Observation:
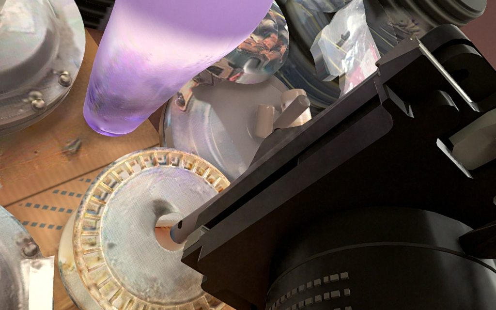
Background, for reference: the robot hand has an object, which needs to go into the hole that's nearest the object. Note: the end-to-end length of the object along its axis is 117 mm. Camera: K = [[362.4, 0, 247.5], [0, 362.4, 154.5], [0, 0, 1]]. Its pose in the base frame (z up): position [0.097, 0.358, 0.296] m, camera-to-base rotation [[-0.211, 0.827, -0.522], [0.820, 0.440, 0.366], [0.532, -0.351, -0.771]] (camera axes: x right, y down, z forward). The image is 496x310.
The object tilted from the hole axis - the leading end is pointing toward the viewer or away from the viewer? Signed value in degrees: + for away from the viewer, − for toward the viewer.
-12

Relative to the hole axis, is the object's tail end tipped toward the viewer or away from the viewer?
Away

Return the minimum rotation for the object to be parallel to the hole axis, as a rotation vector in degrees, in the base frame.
[4, 12, 0]

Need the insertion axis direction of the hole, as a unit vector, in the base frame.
[0.00, 0.00, -1.00]

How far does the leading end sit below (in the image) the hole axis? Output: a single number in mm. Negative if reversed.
+3.6

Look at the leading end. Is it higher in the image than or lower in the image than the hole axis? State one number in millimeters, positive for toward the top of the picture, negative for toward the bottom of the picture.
-3.6

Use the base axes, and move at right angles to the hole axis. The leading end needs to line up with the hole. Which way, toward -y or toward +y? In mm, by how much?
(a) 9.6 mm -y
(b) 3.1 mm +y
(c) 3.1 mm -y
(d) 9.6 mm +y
c

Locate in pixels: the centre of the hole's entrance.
(173, 231)

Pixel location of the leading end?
(178, 234)

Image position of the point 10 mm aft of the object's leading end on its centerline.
(186, 229)

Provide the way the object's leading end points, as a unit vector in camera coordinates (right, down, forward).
[-0.62, 0.48, 0.61]

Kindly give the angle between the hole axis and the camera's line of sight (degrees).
24

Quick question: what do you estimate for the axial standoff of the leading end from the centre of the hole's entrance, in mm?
3.2

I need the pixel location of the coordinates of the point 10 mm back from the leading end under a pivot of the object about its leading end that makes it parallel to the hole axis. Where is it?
(184, 231)

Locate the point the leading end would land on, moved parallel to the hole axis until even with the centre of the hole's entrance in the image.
(176, 235)
